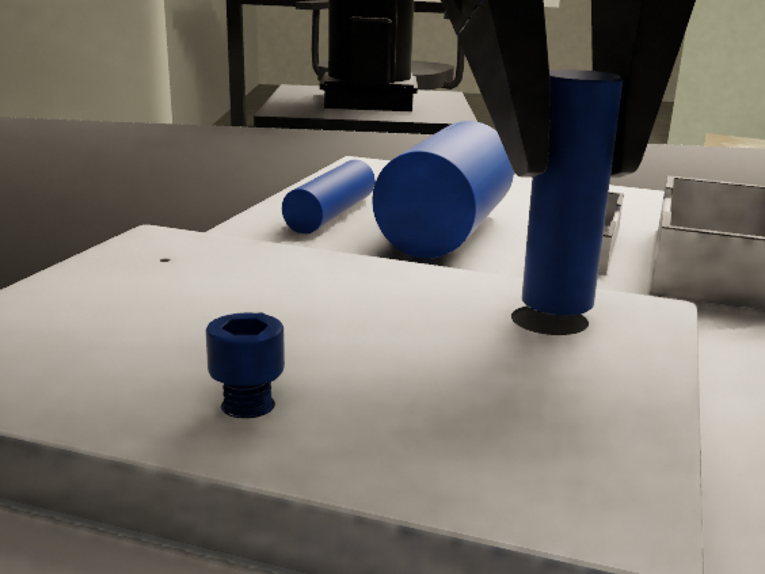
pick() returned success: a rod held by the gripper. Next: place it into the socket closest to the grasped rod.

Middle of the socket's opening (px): (549, 318)
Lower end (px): (557, 302)
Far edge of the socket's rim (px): (551, 304)
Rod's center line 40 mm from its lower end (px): (576, 120)
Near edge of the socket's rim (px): (547, 334)
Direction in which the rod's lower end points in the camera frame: [-0.03, 0.92, 0.40]
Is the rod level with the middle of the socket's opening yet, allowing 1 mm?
No
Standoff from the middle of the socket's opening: 0.0027 m
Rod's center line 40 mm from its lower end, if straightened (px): (579, 120)
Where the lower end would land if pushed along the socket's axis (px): (556, 313)
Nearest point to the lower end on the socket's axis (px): (550, 307)
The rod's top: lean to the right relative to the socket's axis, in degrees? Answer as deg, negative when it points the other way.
-1
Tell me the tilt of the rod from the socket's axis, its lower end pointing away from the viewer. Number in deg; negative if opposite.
0
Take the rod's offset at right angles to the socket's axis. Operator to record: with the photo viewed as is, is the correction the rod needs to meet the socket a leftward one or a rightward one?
Leftward
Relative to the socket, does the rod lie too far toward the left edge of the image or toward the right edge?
It lies too far toward the right edge.
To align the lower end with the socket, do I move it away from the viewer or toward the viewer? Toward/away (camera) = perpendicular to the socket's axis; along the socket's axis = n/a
Toward
